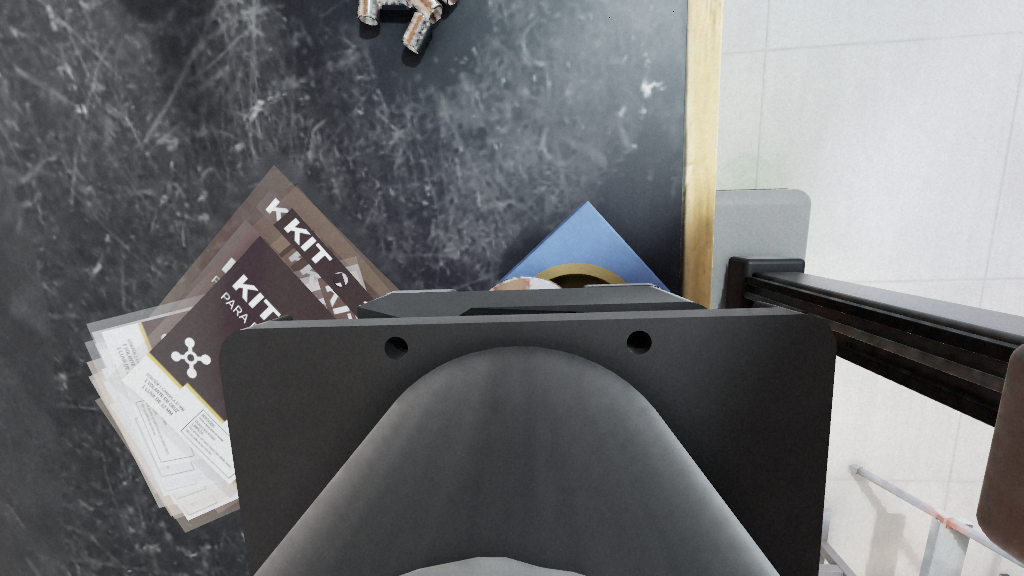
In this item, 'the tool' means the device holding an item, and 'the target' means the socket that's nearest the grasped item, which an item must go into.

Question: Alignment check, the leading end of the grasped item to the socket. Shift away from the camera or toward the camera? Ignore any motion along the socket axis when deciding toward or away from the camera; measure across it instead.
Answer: away
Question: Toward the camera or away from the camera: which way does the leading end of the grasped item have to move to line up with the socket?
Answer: away
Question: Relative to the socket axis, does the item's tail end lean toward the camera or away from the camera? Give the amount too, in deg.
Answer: toward, 5 degrees
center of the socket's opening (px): (575, 333)
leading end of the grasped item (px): (526, 330)
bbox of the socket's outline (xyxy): [515, 273, 636, 389]
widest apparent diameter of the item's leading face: 111 px
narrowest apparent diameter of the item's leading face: 109 px
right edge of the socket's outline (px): (636, 328)
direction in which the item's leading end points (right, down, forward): [0.06, -0.09, 0.99]
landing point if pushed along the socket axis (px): (527, 327)
